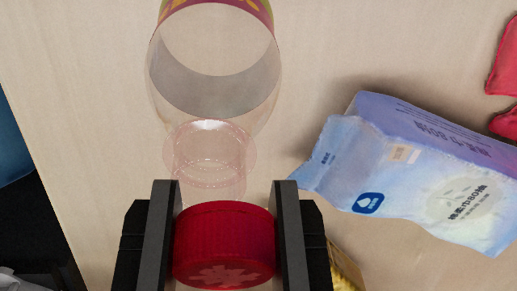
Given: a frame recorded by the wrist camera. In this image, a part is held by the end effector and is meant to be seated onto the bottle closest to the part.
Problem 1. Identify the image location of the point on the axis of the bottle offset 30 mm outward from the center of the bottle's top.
(204, 268)

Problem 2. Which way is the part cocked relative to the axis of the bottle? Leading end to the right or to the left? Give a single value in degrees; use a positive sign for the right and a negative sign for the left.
0

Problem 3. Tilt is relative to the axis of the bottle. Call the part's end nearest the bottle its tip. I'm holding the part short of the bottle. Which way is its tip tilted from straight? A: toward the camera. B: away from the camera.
A

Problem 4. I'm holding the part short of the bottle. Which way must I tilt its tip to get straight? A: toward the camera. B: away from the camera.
B

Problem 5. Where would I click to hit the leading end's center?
(225, 222)

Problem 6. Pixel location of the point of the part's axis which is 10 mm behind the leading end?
(224, 255)

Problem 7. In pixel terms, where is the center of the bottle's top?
(208, 187)

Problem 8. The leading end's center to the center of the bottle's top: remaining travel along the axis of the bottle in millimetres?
14.3 mm

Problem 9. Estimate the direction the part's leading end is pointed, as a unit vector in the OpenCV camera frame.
[-0.03, -0.82, 0.57]

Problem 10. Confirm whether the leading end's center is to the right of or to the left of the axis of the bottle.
right

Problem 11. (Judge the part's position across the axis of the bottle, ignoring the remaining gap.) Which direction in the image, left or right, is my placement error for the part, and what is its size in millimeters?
Right, 5.5 mm

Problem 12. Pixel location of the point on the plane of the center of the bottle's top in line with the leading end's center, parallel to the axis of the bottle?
(225, 188)

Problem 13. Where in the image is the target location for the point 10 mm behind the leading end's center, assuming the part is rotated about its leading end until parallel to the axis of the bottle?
(225, 250)

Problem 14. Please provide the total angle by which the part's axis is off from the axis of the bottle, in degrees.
15
